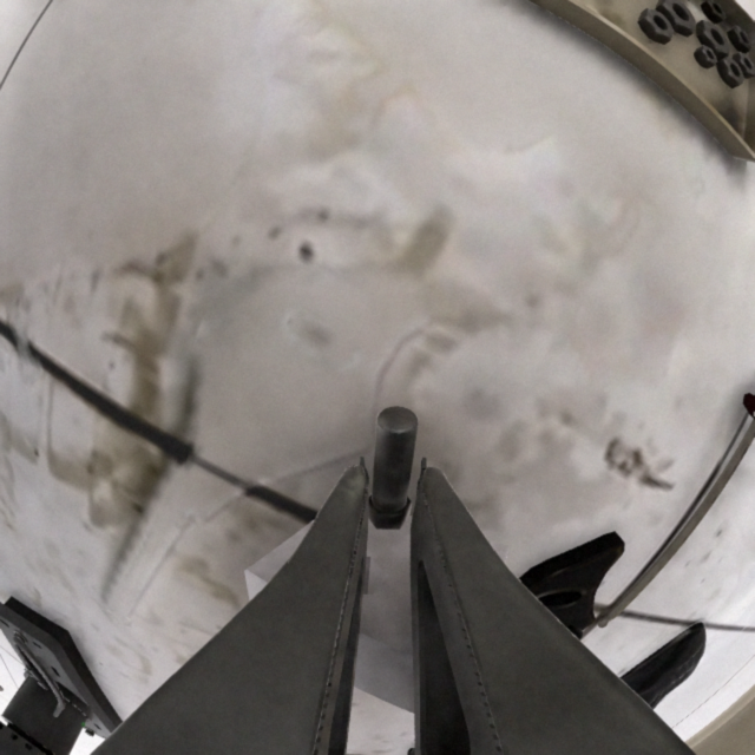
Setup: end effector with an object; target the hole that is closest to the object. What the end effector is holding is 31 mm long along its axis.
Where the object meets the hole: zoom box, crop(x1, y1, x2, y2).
crop(230, 390, 510, 670)
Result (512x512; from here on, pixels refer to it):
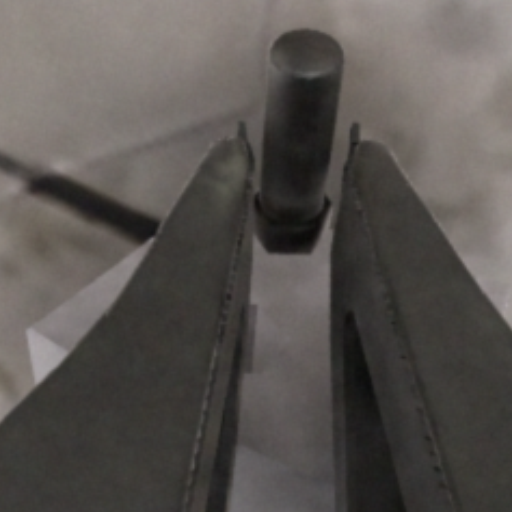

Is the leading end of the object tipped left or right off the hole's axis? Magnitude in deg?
1 degree right

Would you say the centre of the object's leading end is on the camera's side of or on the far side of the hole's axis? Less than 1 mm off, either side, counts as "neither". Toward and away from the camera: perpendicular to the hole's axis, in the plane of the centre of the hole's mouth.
far side

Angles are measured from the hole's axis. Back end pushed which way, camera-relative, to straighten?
Away from the camera.

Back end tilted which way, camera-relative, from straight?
Toward the camera.

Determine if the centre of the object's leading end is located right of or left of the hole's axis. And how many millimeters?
6.9 mm right

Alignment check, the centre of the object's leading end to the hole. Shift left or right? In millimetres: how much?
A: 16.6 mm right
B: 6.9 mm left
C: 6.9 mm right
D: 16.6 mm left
B

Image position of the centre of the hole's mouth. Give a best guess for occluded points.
x=228, y=335

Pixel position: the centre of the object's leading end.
x=288, y=228

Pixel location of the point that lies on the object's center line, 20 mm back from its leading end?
x=299, y=125

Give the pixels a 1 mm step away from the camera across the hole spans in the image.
4.7

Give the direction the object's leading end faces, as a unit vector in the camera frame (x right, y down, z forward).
[-0.05, 0.84, 0.54]

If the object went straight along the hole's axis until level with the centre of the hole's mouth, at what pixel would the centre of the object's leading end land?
x=278, y=318
